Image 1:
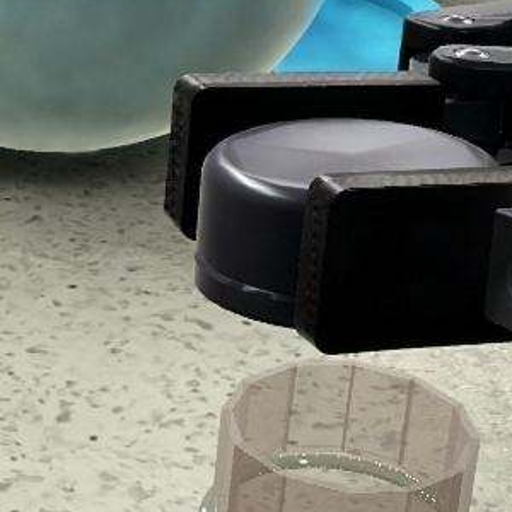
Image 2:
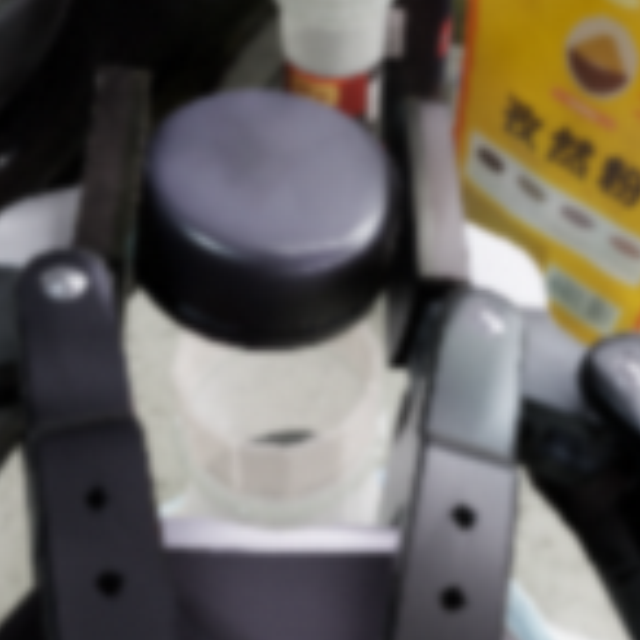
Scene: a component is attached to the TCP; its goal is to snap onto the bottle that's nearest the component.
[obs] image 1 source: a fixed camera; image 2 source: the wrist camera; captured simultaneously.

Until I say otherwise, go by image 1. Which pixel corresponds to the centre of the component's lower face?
(348, 282)
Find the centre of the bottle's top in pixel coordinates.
(350, 423)
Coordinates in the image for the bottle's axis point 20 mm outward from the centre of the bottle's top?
(367, 296)
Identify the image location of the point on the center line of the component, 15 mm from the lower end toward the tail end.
(352, 174)
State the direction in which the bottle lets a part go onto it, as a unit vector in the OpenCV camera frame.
[-0.09, 0.89, 0.44]
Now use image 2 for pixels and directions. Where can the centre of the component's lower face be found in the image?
(259, 248)
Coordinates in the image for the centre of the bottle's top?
(278, 361)
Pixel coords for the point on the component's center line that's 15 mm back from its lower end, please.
(272, 180)
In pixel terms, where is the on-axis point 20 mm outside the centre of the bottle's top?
(275, 285)
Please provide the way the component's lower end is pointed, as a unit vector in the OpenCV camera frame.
[-0.18, 0.73, 0.65]
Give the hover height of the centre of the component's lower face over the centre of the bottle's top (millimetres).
24 mm
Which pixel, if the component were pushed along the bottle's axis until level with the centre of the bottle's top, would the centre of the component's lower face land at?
(264, 341)
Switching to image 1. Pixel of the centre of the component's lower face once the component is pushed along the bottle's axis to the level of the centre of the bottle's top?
(328, 436)
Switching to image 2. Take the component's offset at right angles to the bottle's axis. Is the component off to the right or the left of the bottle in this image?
The left
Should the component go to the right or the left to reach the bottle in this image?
The right
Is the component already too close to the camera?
No
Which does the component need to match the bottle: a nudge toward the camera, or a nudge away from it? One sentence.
It needs a nudge toward the camera.
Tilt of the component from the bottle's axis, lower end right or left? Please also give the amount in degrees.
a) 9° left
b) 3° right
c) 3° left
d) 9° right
a
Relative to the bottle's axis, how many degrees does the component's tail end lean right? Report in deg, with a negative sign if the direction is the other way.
+9
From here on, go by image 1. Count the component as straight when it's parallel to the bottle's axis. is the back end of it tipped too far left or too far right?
left
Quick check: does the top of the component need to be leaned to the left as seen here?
No.
